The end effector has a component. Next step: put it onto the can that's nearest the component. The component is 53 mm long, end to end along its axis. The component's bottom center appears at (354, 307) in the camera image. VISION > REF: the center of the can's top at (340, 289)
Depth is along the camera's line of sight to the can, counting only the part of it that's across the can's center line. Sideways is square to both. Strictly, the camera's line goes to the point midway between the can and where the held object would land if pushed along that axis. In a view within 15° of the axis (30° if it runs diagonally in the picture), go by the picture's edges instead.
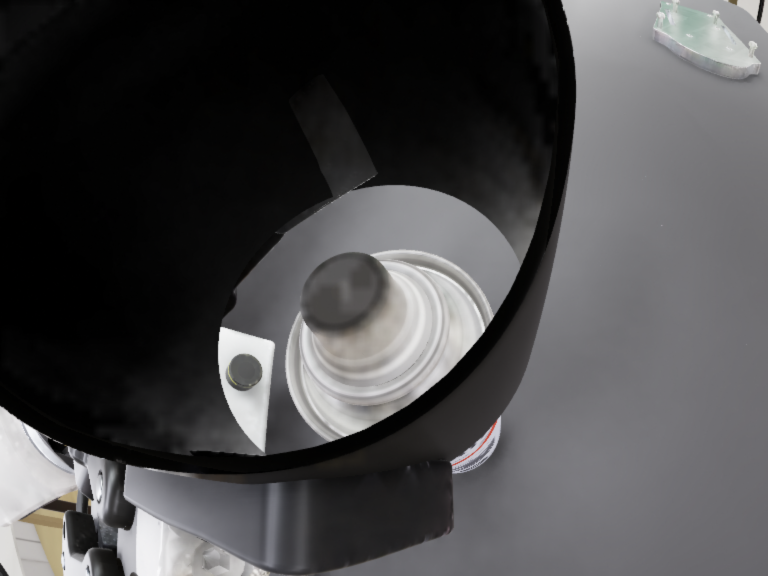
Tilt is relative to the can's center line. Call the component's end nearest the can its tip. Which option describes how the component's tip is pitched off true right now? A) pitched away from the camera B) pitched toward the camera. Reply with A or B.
A
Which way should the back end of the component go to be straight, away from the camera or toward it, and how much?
Away from the camera, 2 degrees.
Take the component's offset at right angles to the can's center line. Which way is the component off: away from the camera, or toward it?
toward
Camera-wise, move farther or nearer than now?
Farther
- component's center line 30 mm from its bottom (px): (246, 154)
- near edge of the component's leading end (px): (470, 447)
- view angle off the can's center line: 39°
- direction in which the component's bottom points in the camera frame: [0.26, 0.49, 0.83]
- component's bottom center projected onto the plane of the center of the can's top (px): (361, 315)
